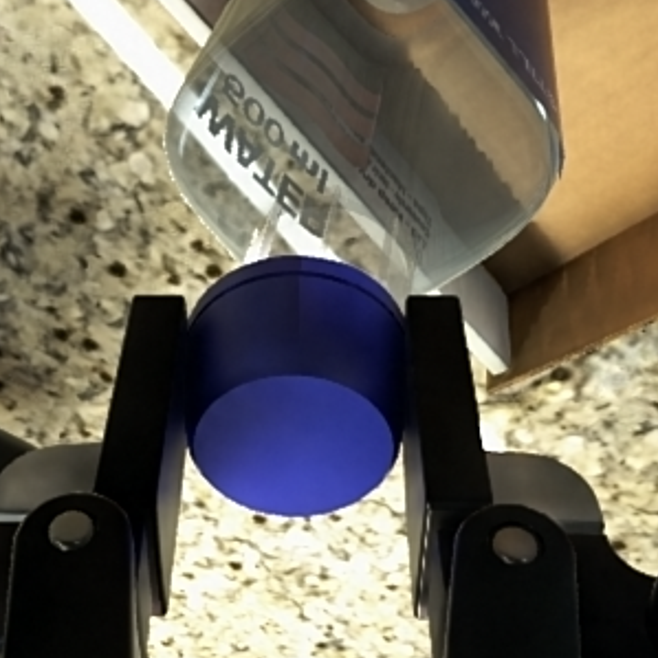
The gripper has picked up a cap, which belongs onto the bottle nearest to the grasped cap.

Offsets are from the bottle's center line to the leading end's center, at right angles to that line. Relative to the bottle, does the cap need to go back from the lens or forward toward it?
Forward toward the lens, 0.6 mm.
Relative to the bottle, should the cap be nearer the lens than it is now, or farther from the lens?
Nearer
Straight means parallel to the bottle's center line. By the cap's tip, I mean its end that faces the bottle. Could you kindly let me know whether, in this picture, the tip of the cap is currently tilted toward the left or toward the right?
The tip is tilted toward the left.
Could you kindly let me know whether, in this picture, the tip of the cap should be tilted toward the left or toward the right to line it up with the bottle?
The tip should be tilted toward the right.
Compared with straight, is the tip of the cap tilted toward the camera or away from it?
The tip is tilted 2° away from the camera.
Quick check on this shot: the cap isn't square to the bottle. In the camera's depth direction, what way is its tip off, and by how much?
Away from the camera, 2°
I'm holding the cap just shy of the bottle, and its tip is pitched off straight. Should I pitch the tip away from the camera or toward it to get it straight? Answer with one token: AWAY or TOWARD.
TOWARD
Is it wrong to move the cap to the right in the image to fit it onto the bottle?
No
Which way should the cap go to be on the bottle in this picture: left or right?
right
